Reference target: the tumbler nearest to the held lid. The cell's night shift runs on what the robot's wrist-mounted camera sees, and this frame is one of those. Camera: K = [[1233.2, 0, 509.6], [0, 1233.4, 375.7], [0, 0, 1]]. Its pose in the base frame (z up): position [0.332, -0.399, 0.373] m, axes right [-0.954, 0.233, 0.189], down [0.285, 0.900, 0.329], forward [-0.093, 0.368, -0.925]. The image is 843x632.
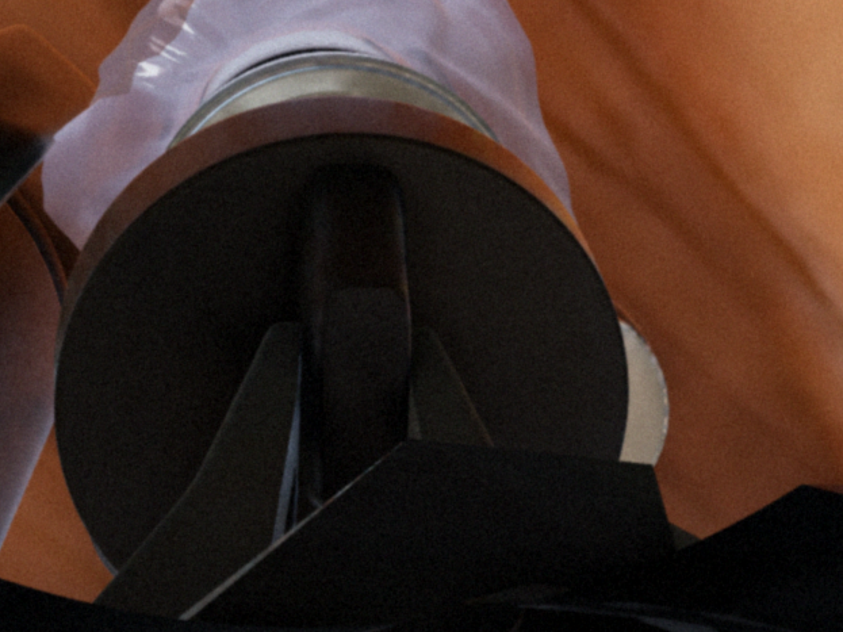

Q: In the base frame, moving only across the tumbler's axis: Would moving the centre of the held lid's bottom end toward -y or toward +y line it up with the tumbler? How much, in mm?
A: -y, 1.5 mm
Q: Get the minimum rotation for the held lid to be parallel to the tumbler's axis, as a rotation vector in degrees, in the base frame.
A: [0, 0, 0]
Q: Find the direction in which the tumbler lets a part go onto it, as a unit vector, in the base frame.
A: [0.00, 0.00, -1.00]
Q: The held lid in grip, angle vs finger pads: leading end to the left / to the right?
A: left
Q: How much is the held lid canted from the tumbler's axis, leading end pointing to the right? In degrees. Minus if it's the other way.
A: 0
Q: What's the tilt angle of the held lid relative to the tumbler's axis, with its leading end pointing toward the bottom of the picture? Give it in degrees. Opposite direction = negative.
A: 0
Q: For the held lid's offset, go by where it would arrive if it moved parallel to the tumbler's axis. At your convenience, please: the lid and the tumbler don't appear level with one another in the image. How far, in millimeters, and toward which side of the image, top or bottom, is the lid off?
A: Toward the bottom, 2.4 mm
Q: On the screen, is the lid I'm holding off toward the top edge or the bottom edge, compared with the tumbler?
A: bottom
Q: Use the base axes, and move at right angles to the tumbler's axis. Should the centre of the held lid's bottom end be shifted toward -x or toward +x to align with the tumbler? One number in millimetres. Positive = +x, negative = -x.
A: -3.8
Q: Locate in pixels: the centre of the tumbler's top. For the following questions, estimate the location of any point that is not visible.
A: (342, 254)
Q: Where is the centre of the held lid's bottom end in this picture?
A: (345, 374)
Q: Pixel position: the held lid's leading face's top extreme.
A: (331, 95)
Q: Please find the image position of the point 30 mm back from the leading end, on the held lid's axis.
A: (363, 462)
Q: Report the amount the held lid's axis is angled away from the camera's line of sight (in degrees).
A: 20°
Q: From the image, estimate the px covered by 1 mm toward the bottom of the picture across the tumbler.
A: 5.5
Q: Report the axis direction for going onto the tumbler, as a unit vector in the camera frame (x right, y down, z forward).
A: [-0.19, -0.33, 0.93]
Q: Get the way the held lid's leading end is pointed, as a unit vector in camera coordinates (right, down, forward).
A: [-0.19, -0.34, 0.92]
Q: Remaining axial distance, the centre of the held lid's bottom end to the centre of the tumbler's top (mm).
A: Can't tell exactly when looking along the axis: roughly 45 to 69 mm. A look from the side would help.
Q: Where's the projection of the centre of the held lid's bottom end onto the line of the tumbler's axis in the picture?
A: (369, 356)
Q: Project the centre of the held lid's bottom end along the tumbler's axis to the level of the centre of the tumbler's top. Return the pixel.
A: (324, 268)
